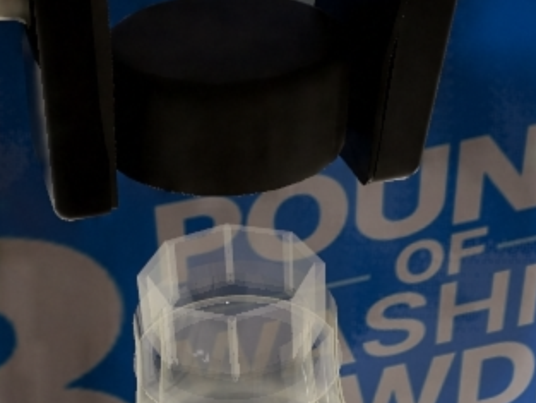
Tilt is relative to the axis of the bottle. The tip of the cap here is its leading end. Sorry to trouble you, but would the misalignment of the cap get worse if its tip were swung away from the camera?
Yes
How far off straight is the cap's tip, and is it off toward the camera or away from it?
2°, away from the camera
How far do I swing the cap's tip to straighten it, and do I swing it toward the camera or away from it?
2°, toward the camera
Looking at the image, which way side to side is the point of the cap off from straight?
Left
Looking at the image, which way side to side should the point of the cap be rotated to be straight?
Right
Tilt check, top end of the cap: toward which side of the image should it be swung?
Left
